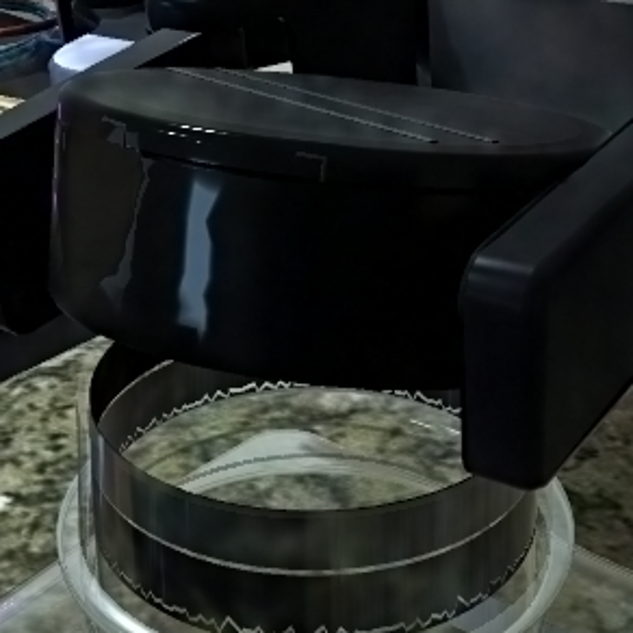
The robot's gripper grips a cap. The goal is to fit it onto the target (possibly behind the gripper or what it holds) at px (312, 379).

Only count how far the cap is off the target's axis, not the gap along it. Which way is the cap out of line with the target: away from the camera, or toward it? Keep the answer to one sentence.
It is out of line away from the camera.
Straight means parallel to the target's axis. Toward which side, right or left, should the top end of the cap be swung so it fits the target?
left
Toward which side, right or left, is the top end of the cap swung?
right
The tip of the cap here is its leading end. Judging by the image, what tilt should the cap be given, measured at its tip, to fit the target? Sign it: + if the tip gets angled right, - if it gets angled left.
6°
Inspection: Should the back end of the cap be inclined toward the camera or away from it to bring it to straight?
The back end should be inclined 14° toward the camera.
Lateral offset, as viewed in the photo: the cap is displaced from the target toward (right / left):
Right
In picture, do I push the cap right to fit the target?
No
